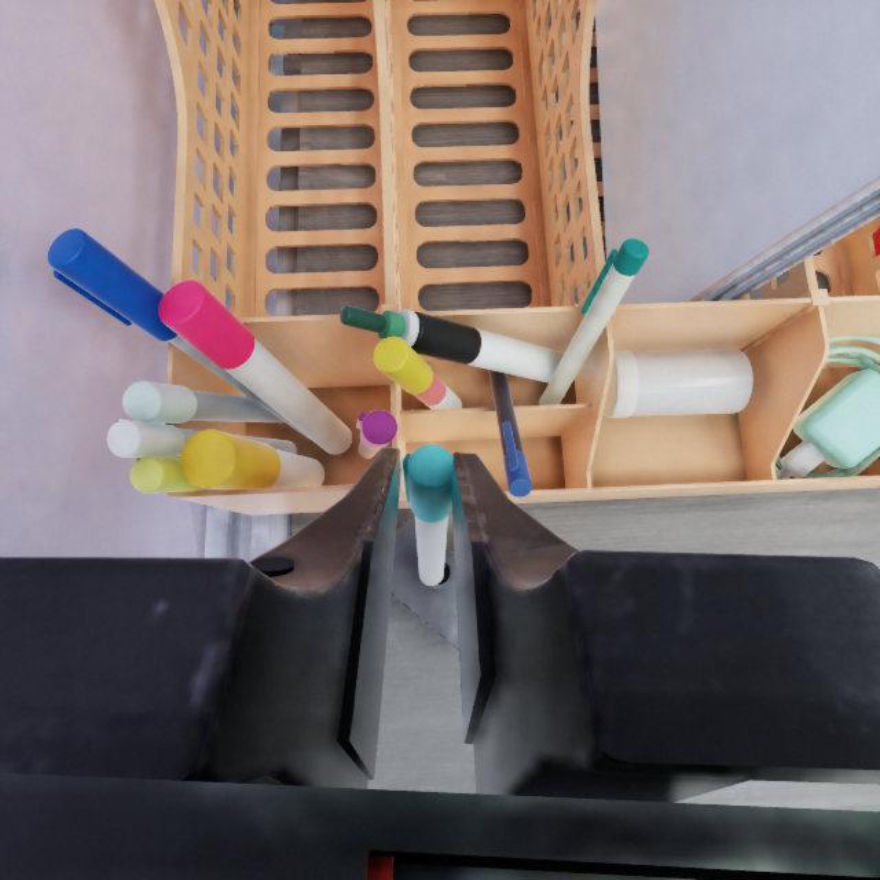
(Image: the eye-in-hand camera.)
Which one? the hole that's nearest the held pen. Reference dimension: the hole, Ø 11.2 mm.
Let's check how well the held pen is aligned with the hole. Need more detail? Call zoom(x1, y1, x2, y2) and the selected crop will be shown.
zoom(370, 500, 510, 640)
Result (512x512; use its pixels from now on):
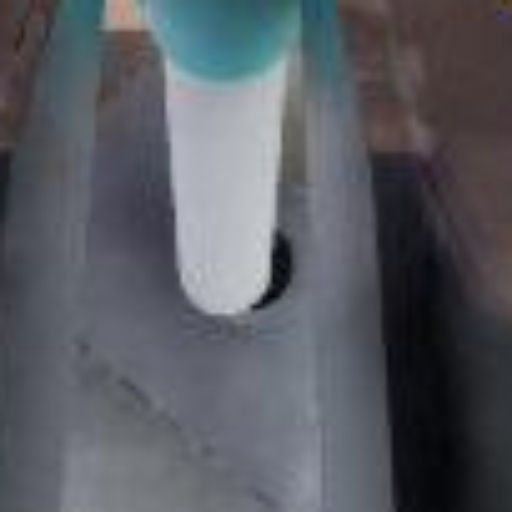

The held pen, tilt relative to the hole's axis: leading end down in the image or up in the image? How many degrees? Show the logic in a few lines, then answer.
Leading end at [224, 272]
50 mm back along its center line: [224, 133]
If it were straight, that would be at [226, 289]
The difference has a component of 156.4 px up in the image
At about 11.58 px/mm, that's 156.4 / 11.58 = 13.5 mm
Its tail end leans asin(13.5 / 50) = 16° that way, so its leading end points down in the image
Final answer: Down, 16 degrees
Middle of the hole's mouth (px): [254, 275]
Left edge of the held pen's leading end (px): [179, 272]
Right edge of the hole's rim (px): [304, 275]
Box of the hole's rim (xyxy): [204, 223, 304, 327]
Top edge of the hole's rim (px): [254, 223]
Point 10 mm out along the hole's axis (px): [256, 278]
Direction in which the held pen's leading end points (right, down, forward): [-0.01, 0.45, 0.89]

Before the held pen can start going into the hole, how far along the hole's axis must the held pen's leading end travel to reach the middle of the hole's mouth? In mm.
Can't tell exactly from nearly end-on: about 0 to 21 mm. A look from the side would help.
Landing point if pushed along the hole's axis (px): [224, 271]
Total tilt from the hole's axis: 16 degrees
